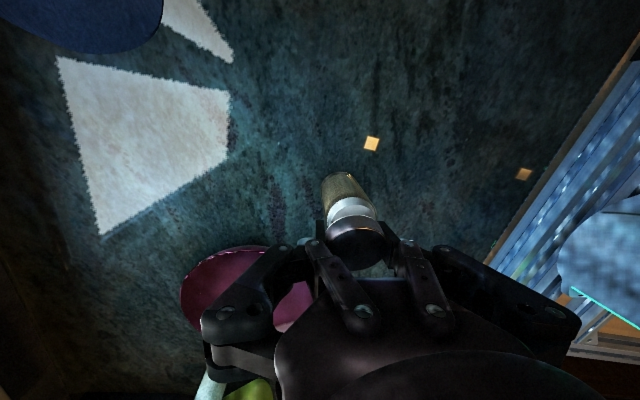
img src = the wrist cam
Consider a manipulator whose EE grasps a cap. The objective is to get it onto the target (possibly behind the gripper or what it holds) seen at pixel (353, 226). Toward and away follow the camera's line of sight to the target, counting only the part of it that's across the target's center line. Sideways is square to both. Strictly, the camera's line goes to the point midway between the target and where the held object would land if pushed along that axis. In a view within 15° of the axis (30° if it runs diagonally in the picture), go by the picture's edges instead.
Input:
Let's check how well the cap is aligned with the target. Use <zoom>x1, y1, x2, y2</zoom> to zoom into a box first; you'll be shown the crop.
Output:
<zoom>310, 170, 410, 270</zoom>
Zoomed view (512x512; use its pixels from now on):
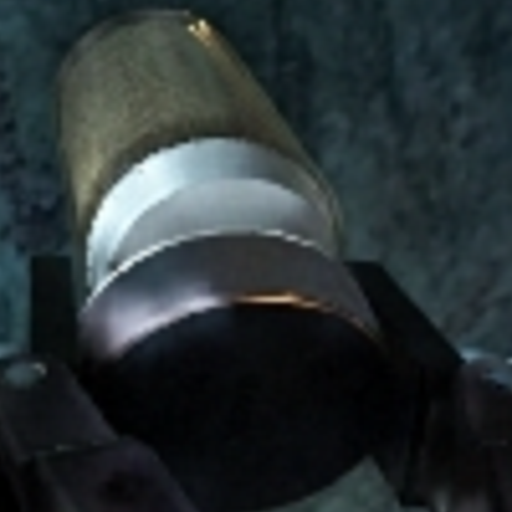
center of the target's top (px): (224, 287)
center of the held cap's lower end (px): (217, 346)
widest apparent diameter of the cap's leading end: 302 px
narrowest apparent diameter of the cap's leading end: 217 px
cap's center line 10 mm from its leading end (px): (231, 396)
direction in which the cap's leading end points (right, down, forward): [-0.06, -0.55, 0.83]
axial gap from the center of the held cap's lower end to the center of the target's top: 9 mm
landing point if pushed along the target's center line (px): (207, 315)
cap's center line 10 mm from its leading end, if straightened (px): (232, 387)

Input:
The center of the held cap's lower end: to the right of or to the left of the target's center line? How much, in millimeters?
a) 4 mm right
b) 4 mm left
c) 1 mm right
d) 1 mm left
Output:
b

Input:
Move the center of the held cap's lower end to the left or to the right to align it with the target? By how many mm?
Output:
right, 4 mm

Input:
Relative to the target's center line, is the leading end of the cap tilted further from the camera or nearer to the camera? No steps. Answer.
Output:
nearer

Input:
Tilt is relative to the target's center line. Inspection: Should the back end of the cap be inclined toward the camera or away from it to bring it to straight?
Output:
The back end should be inclined 9° toward the camera.

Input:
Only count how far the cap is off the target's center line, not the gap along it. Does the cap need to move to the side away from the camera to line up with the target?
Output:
No

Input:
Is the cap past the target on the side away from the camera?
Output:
Yes

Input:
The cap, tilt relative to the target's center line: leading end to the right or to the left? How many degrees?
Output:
right, 3°
